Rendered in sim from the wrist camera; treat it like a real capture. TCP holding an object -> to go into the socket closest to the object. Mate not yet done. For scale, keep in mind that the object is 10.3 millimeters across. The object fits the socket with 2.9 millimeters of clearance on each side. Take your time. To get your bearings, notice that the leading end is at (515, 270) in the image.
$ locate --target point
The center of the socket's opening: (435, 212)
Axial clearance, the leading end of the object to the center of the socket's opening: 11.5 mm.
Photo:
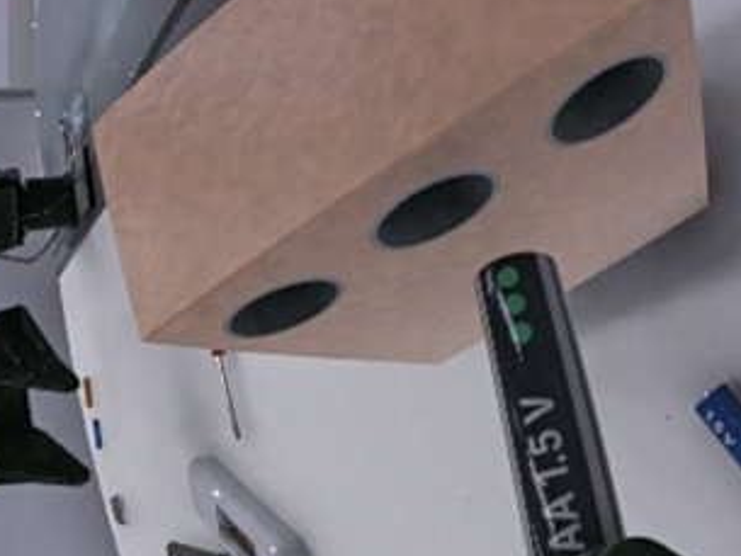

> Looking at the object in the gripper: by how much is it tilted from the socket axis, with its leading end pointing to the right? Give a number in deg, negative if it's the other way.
13
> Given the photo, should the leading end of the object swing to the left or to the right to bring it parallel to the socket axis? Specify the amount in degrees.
Left, 13°
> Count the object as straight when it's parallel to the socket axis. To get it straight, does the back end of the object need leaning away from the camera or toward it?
Away from the camera
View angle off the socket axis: 67°
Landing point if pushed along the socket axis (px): (473, 193)
